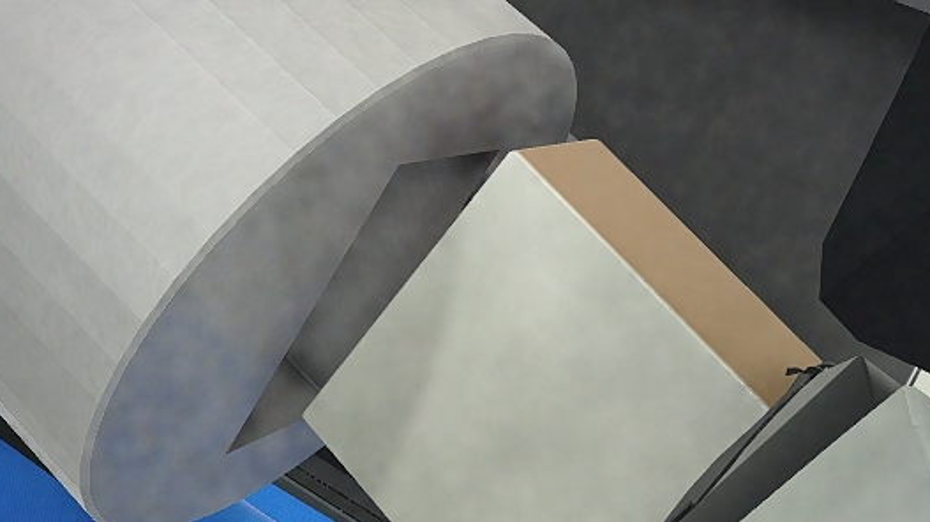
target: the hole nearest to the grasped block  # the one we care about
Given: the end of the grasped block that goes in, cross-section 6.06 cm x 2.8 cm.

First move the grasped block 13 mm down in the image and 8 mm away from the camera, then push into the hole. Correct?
No. Swing the grasped block's tail end 5.0° up in the image, pivoting on its leading end. Then make that move, and push it straight in.
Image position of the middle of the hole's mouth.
(361, 303)
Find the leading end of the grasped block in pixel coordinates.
(446, 278)
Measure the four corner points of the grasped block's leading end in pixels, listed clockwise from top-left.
(511, 148), (596, 136), (398, 373), (300, 415)
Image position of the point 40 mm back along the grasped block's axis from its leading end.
(613, 464)
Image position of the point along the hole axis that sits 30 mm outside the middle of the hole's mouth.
(486, 423)
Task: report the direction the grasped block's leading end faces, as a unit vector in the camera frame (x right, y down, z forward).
[-0.66, -0.73, 0.20]
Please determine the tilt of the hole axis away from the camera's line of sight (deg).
70.4°
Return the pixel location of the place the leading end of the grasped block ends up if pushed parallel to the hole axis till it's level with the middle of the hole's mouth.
(402, 237)
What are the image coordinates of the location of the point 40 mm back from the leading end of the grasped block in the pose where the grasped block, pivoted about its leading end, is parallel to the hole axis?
(629, 448)
